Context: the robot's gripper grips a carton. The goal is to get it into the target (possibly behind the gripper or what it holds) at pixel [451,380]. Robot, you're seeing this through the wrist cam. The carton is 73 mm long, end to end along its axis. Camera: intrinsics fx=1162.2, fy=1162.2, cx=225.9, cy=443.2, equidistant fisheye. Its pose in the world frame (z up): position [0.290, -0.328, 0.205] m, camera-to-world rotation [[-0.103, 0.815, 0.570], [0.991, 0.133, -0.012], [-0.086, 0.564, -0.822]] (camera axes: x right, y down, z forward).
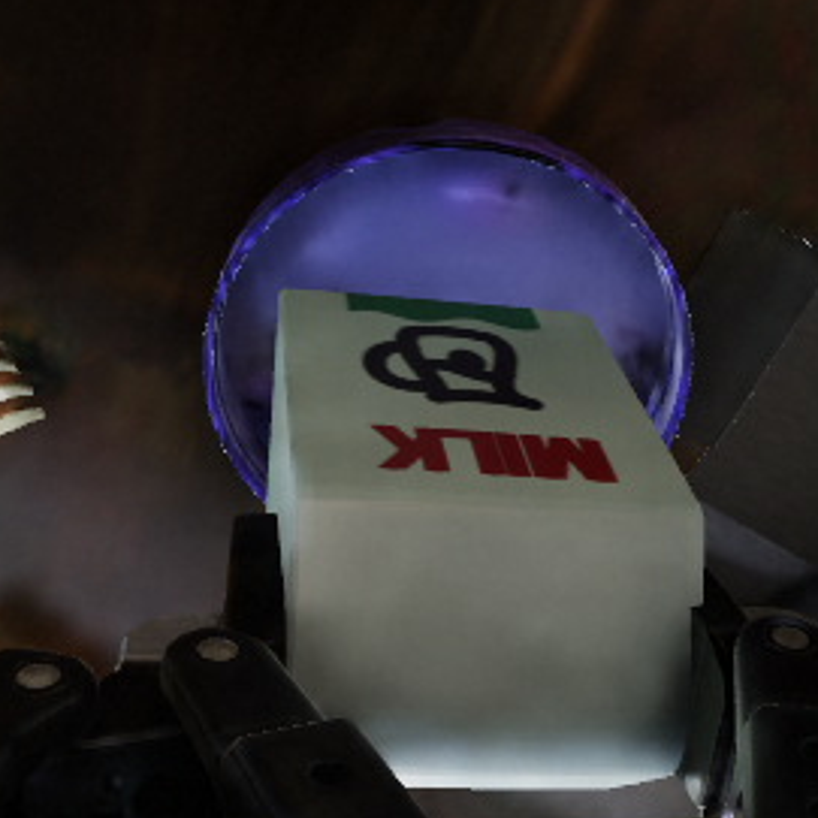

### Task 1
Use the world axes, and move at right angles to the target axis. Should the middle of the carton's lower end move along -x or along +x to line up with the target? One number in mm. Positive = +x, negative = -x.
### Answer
4.2

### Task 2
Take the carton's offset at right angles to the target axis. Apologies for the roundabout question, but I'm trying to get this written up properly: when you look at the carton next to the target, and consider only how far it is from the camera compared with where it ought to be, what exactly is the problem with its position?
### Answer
It's too close to the camera

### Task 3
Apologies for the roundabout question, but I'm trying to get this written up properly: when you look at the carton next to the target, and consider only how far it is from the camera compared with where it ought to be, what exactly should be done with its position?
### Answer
Move it farther from the camera

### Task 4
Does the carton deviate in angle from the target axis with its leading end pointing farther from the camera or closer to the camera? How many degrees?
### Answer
Farther, 1.4°

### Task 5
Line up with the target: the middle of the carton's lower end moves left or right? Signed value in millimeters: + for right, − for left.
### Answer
6.5

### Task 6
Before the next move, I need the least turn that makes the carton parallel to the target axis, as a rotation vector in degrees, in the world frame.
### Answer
[3, 2, 0]

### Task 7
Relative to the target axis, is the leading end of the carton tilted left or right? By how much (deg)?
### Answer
Left, 3.7°

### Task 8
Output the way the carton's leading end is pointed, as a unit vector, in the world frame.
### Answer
[0.04, -0.05, -1.00]

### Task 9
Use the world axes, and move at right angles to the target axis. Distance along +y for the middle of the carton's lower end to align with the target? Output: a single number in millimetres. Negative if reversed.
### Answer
8.1

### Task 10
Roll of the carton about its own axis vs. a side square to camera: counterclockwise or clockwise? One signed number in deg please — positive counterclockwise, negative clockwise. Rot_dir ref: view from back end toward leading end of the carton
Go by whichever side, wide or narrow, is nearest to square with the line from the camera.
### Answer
-18.8

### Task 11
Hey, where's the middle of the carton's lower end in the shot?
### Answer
(421, 432)

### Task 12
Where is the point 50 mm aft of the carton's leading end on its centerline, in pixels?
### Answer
(462, 630)

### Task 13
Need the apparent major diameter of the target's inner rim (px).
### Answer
474 px

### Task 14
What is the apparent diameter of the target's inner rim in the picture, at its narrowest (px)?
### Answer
413 px

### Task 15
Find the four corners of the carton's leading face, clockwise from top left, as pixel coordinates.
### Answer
(280, 285), (597, 310), (537, 557), (257, 542)

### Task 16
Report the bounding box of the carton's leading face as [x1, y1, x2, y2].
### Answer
[257, 285, 597, 557]

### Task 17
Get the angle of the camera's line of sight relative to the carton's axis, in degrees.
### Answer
32.6°

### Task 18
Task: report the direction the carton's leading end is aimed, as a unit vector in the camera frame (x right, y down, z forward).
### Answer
[0.03, -0.54, 0.84]

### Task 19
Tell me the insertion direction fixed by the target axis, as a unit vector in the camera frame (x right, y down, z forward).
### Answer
[0.09, -0.56, 0.82]

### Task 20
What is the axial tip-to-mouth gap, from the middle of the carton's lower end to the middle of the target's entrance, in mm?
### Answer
25.7 mm

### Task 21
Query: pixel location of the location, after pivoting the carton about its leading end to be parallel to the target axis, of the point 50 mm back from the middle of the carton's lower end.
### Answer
(438, 640)

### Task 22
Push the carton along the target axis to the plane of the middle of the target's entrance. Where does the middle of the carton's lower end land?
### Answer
(413, 355)
